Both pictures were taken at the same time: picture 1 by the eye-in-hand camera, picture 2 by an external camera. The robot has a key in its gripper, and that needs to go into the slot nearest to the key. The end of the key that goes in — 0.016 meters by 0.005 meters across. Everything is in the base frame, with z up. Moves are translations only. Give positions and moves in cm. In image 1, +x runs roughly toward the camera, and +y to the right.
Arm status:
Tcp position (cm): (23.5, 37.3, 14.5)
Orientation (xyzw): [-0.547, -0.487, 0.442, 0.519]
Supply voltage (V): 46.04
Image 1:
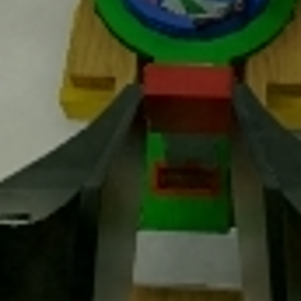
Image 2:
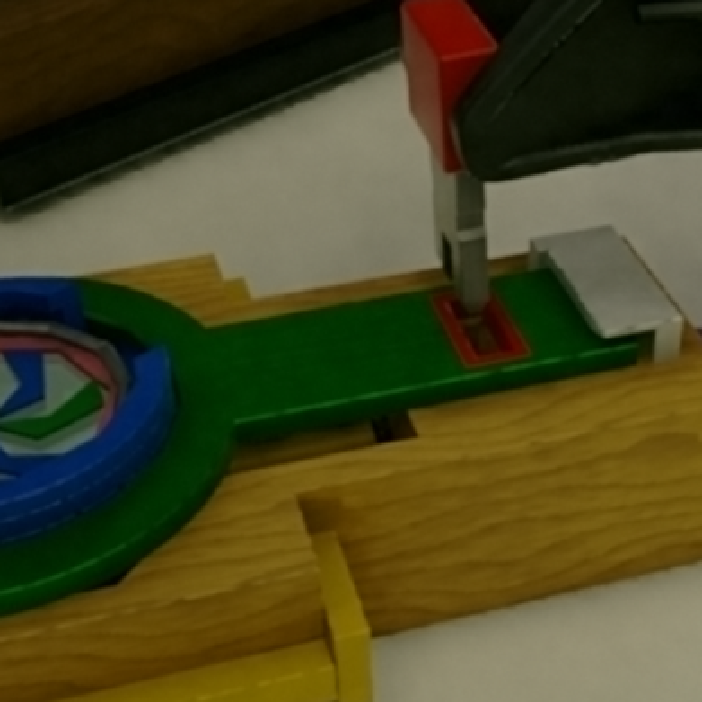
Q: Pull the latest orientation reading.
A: [-0.547, -0.487, 0.442, 0.519]
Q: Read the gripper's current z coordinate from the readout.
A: 14.5 cm
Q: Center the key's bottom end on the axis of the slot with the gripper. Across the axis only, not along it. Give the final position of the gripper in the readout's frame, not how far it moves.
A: (23.7, 37.1, 14.5)
